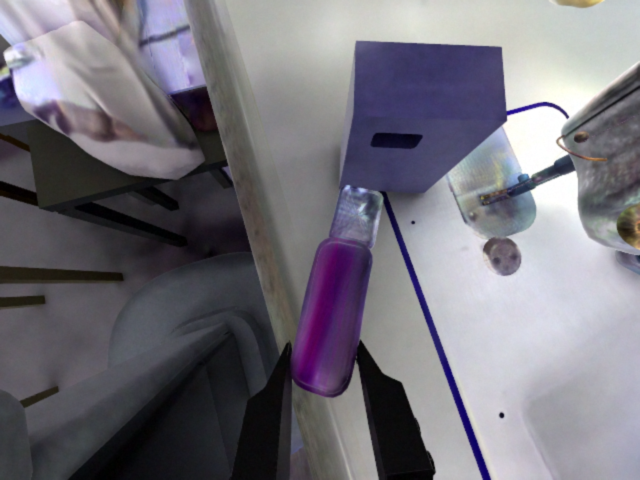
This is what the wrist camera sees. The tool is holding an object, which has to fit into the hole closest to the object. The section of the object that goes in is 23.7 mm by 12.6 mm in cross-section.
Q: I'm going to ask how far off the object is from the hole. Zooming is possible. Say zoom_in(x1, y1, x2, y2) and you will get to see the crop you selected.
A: zoom_in(240, 100, 510, 370)
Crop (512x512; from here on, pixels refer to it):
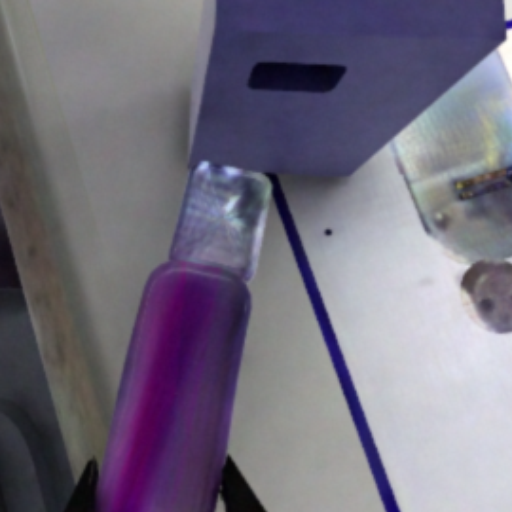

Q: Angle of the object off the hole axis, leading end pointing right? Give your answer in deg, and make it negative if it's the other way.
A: 9

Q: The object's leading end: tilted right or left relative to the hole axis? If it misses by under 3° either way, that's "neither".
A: right

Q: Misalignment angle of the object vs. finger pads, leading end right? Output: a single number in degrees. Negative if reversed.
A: 20

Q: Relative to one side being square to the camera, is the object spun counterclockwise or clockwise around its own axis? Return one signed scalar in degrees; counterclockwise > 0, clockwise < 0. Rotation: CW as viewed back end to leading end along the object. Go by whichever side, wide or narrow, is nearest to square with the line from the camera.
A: -2

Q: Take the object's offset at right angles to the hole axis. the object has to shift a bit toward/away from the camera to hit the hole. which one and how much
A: toward, 4.4 mm

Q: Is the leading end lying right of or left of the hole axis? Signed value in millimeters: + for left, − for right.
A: 17.3

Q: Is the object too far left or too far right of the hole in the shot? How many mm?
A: Left, 17.3 mm

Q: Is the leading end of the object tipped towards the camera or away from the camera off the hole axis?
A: away

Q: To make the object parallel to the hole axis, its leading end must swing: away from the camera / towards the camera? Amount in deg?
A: towards, 8°

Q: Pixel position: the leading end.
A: (231, 173)

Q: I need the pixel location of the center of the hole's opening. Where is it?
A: (294, 78)

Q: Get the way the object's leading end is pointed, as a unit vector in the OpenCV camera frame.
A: [0.23, -0.94, 0.26]

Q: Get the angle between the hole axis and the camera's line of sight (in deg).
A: 60°

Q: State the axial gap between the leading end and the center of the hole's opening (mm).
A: 26.0 mm

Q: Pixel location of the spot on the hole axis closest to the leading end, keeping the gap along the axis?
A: (294, 166)

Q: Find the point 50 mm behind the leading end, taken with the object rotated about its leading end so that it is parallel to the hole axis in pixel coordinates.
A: (226, 349)

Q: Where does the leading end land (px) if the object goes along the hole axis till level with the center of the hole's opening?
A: (233, 90)
